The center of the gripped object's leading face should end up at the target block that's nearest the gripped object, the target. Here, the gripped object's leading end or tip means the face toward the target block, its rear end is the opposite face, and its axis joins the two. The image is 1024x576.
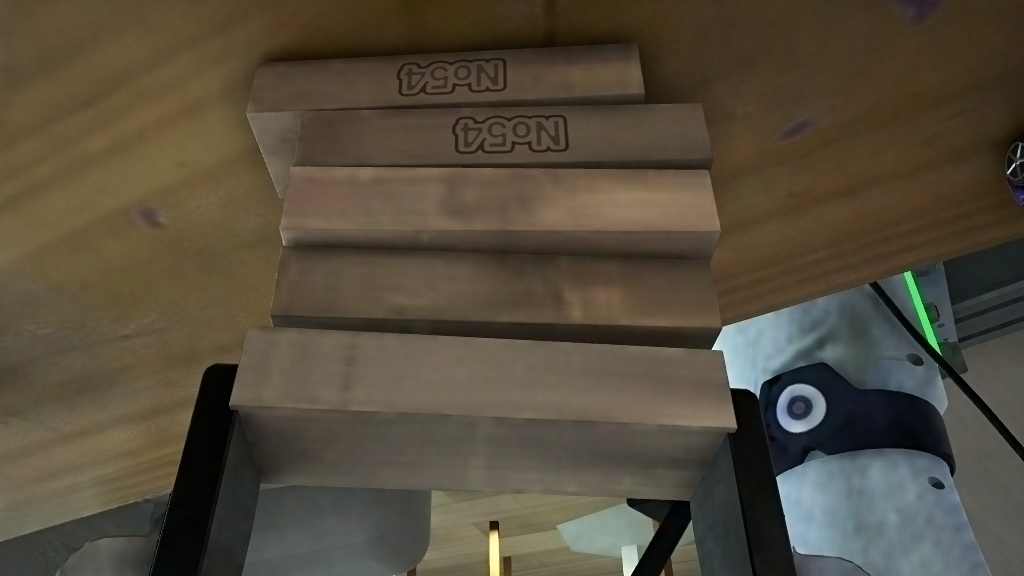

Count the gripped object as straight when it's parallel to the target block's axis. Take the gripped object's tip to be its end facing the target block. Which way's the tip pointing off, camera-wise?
Away from the camera.
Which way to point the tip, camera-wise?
Toward the camera.
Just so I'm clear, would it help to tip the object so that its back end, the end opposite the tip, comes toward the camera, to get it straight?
No
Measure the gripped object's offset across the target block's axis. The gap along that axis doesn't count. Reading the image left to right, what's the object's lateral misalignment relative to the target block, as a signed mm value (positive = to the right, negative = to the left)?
-1.9 mm
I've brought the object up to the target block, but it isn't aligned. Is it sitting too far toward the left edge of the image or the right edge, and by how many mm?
The left edge, 1.9 mm
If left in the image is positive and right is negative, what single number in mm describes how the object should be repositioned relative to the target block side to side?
-1.9 mm
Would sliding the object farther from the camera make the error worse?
No
